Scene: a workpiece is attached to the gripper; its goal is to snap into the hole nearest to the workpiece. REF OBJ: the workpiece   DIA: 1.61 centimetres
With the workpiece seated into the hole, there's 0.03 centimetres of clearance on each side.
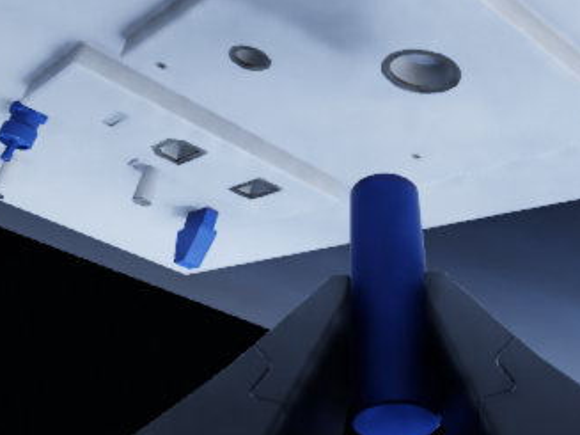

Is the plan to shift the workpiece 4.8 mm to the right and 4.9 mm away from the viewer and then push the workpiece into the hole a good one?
No. Tilt the workpiece's rear end 10 degrees to the left and 17 degrees away from the viewer, pivoting on its leading end. Then make that move, and push it straight in.

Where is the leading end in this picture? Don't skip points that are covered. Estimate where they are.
(384, 194)

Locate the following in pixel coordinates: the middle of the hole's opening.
(420, 72)

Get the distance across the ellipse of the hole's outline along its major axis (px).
63

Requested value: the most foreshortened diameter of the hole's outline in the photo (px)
33

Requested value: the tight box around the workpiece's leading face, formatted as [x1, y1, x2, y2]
[349, 171, 418, 215]

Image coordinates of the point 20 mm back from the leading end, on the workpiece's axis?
(388, 272)

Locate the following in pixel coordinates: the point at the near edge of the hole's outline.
(423, 54)

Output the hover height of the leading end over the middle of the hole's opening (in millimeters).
37.7

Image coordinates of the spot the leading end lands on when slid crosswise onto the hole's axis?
(403, 205)

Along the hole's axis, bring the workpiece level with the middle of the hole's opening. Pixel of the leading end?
(404, 59)

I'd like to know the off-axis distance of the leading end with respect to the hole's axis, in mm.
6.9
